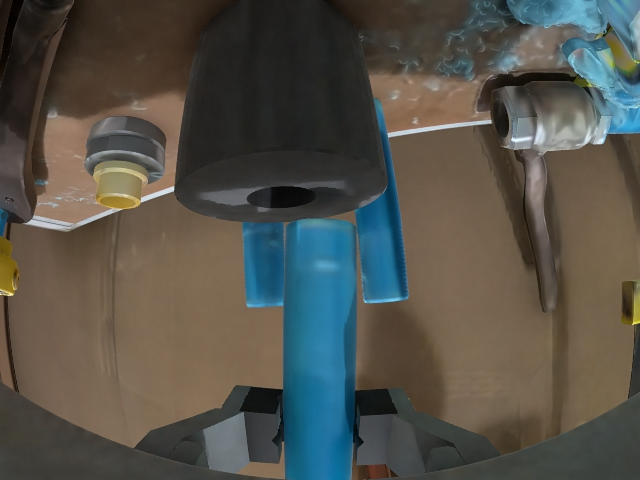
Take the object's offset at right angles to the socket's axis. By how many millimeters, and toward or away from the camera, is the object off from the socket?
3 mm toward the camera.

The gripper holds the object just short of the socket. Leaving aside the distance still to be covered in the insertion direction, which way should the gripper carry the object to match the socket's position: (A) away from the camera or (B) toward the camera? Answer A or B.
A

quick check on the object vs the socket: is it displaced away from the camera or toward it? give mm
toward the camera, 3 mm

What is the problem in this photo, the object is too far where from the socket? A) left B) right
B

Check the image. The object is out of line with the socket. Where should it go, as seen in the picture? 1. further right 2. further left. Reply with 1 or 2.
2

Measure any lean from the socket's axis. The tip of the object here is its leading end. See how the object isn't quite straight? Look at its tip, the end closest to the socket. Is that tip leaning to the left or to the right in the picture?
Right
